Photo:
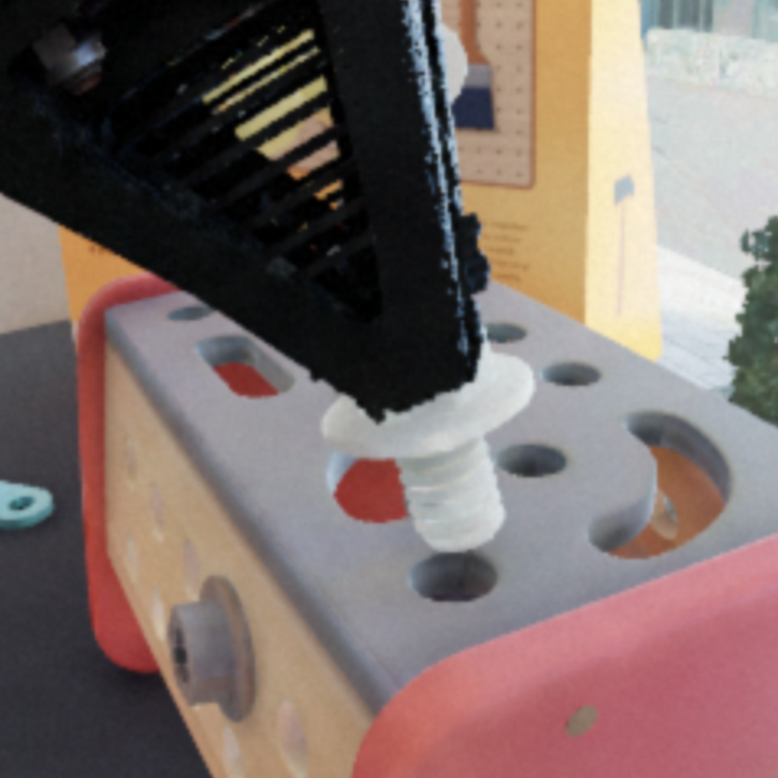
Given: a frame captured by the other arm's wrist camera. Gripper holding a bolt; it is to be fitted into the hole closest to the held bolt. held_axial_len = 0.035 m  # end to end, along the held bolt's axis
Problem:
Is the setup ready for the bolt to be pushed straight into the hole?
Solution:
No. Tilt the bolt's rear end 14 degrees right and 2 degrees to the near side, pivoting on its leading end. Shift the bolt 2.0 mm left and 2.8 mm to the far side. Then guide it straight in.
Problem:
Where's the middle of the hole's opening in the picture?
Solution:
[453, 575]
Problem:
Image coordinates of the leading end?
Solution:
[465, 533]
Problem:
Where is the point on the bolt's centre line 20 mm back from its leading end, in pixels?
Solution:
[435, 427]
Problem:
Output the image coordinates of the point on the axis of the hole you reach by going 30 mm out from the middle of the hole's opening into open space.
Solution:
[453, 420]
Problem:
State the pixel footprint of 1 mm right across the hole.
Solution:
5.7
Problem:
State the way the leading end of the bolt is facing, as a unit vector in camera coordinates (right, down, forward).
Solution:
[0.23, 0.83, 0.51]
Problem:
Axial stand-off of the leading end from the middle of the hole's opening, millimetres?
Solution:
10.4 mm
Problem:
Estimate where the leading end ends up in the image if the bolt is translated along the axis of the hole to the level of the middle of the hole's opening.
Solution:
[464, 584]
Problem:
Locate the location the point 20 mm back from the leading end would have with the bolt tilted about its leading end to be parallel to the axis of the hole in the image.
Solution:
[466, 425]
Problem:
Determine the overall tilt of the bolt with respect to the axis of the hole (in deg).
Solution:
14 degrees
